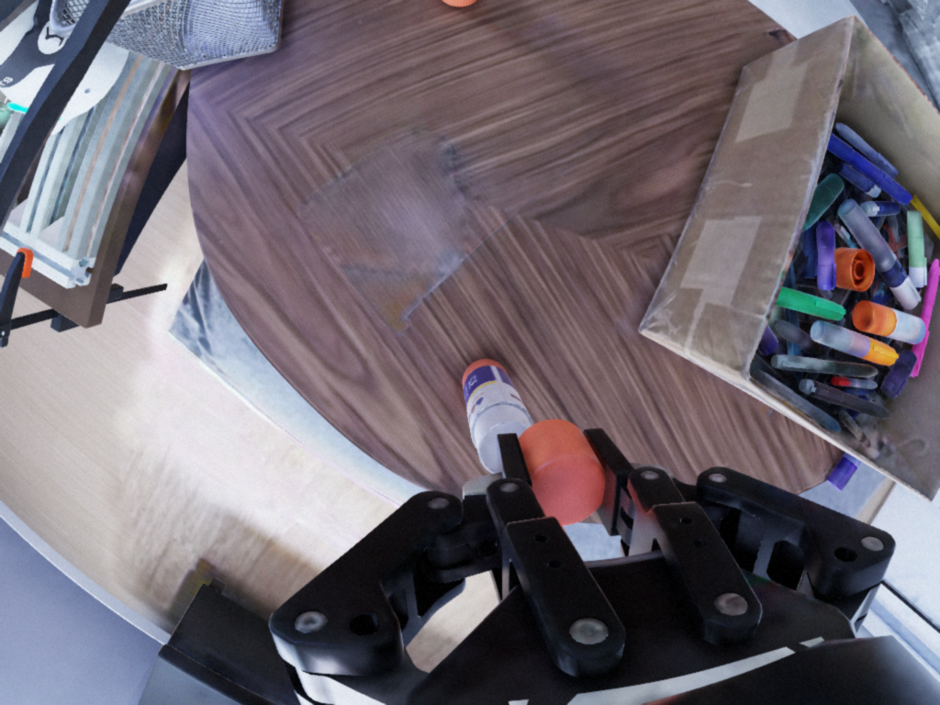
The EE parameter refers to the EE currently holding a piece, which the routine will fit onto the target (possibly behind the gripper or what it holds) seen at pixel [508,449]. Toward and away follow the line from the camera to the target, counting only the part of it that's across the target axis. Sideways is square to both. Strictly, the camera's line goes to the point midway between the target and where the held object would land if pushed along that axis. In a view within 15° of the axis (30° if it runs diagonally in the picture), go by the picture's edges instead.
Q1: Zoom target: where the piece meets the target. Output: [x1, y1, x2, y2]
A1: [460, 360, 650, 550]
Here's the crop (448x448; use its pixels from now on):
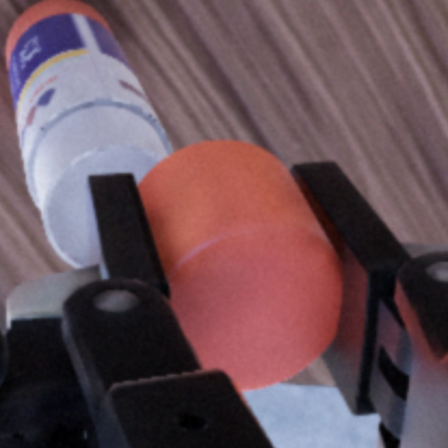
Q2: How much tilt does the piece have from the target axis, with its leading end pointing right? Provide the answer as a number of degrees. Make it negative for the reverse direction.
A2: 2
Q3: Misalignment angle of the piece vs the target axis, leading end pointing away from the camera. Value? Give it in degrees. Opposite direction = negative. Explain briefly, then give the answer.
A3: If it were straight, the piece would be seen about 28° from end-on
It's seen about 32° from end-on
Its back end leans 32 - 28 = 4° farther from the camera, so its leading end points closer to the camera
=> -4
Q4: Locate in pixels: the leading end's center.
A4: [213, 220]
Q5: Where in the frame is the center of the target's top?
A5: [115, 212]
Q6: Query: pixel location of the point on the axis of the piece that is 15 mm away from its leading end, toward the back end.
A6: [235, 273]
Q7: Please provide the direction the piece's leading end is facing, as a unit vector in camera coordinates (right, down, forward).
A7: [-0.06, -0.29, 0.95]
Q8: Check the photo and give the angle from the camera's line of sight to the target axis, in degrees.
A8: 25
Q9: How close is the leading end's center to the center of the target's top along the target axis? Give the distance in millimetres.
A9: 18.5 mm
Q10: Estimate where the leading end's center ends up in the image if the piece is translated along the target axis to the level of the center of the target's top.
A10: [188, 174]
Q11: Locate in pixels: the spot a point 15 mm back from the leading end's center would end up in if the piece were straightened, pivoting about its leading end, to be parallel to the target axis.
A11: [236, 265]
